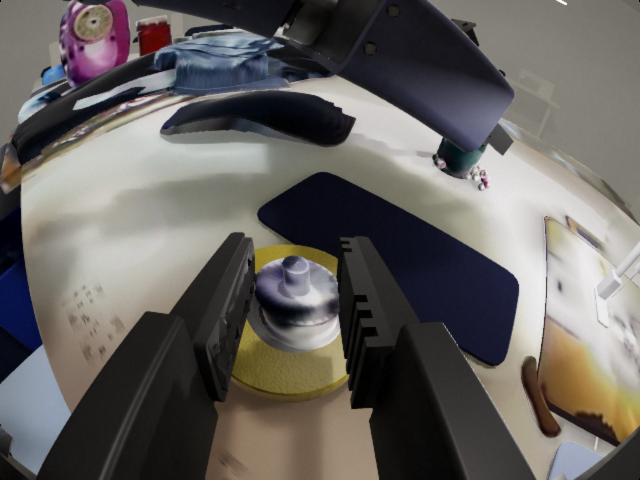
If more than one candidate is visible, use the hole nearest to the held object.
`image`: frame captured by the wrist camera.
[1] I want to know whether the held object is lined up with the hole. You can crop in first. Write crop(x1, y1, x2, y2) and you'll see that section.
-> crop(150, 200, 420, 470)
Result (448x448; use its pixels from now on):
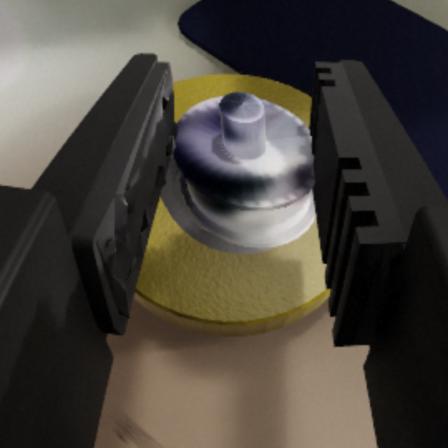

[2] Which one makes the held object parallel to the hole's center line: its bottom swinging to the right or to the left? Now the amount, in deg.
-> Left, 3 degrees

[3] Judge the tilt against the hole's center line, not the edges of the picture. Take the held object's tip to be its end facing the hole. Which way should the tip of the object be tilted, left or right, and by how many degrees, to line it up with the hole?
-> Left, 3 degrees

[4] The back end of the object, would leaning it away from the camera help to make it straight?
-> No

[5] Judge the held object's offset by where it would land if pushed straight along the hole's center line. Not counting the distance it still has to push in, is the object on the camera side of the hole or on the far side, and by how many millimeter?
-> On the camera side, 14.7 mm.

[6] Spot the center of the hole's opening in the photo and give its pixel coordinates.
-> (230, 179)

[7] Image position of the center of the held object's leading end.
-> (248, 186)

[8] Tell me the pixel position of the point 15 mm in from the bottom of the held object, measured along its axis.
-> (247, 117)

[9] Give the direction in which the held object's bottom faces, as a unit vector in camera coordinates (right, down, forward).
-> [-0.04, 0.82, 0.57]

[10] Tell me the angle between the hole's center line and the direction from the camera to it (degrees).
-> 30 degrees

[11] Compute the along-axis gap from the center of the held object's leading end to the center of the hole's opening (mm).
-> 23.3 mm

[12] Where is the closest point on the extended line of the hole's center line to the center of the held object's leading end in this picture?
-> (231, 114)

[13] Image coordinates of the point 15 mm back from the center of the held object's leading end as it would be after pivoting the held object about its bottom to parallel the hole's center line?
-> (252, 132)

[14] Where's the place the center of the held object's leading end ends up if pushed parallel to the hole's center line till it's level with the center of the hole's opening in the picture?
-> (243, 241)
